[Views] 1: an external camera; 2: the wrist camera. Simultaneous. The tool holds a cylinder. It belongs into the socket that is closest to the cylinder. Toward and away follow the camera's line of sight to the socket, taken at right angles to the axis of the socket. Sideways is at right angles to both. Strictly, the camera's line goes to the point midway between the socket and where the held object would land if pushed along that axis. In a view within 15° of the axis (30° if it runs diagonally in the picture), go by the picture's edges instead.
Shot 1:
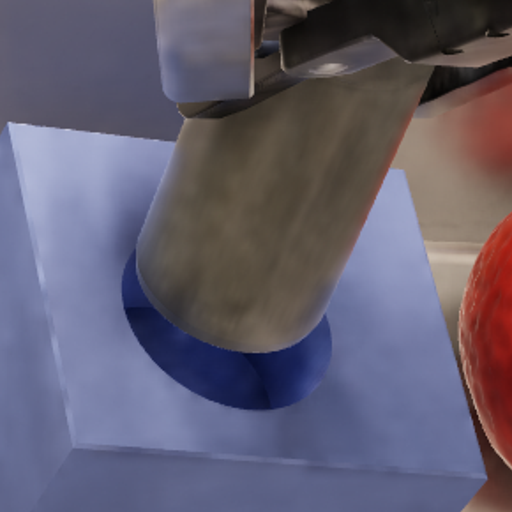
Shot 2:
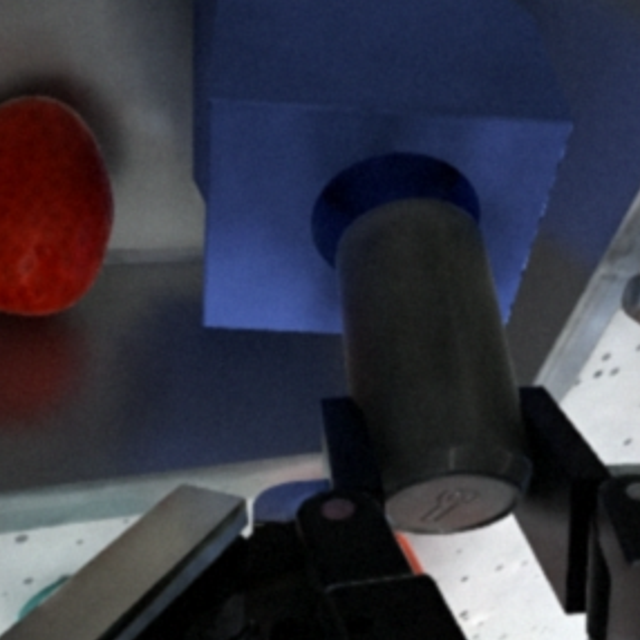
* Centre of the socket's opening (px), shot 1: (227, 315)
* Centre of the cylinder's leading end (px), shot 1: (226, 287)
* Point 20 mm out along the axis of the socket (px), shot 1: (284, 233)
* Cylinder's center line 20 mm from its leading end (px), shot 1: (270, 184)
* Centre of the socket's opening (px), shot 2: (395, 223)
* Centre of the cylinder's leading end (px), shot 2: (408, 245)
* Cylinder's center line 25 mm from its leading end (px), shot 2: (425, 353)
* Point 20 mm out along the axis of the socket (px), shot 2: (404, 292)
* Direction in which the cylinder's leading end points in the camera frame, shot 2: [-0.05, -0.82, 0.57]
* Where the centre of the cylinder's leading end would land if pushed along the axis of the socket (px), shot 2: (405, 228)
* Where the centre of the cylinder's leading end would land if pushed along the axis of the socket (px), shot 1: (212, 308)
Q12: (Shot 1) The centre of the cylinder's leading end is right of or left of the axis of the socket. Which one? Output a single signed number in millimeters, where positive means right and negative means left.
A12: -2.4
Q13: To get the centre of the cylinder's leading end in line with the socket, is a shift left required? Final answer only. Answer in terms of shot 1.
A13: No
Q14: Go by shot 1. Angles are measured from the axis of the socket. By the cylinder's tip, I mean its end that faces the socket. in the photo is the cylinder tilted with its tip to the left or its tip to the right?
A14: right
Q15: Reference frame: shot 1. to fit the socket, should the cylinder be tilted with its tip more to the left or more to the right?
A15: left
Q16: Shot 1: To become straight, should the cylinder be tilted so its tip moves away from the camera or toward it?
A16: It should be tilted so its tip moves away from the camera.
